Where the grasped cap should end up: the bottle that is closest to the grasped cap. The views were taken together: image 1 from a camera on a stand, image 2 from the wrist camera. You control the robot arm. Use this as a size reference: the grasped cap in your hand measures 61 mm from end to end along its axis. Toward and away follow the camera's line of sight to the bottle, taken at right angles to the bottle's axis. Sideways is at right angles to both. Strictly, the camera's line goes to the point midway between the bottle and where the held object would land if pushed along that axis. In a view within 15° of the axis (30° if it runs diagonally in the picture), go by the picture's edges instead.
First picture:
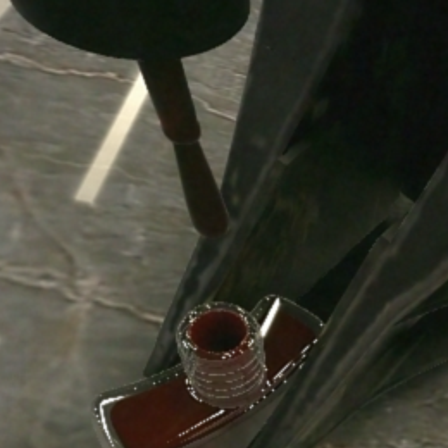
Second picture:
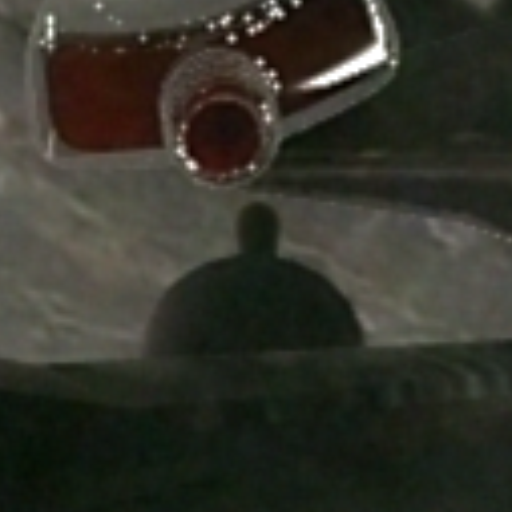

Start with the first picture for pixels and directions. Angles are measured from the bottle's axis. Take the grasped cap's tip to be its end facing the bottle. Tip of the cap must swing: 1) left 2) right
1
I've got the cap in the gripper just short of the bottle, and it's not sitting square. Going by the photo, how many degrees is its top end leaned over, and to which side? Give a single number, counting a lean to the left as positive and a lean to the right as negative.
5°
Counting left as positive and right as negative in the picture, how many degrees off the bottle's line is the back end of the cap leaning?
5°
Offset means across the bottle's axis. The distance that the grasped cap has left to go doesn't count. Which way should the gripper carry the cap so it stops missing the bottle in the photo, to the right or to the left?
It should carry it to the left.
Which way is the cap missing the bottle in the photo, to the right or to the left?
It's missing it to the right.
